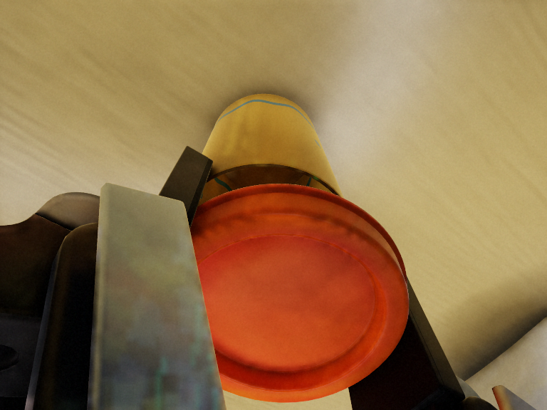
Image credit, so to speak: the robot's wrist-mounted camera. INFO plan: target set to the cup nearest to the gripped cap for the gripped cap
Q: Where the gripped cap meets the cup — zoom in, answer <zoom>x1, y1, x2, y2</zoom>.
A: <zoom>160, 70, 500, 410</zoom>
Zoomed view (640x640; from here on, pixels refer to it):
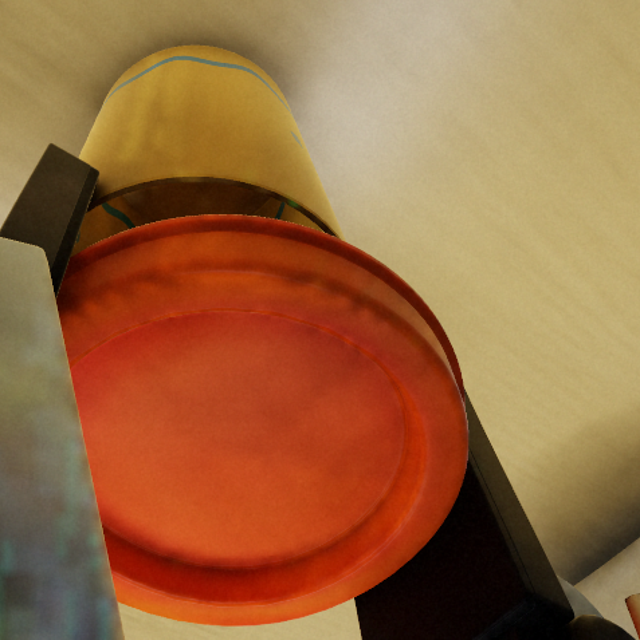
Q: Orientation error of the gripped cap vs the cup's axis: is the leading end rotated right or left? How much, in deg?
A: Right, 3°
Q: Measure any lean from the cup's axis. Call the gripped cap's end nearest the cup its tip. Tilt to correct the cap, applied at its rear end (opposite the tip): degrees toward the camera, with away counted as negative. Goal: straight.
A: -5°
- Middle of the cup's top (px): (197, 330)
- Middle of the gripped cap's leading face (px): (224, 424)
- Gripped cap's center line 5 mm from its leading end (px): (226, 457)
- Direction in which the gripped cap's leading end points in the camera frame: [-0.02, -0.50, 0.86]
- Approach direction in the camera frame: [-0.08, -0.57, 0.82]
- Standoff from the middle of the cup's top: 1.62 cm
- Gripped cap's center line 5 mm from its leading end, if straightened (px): (229, 459)
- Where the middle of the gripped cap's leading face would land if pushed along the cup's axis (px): (212, 329)
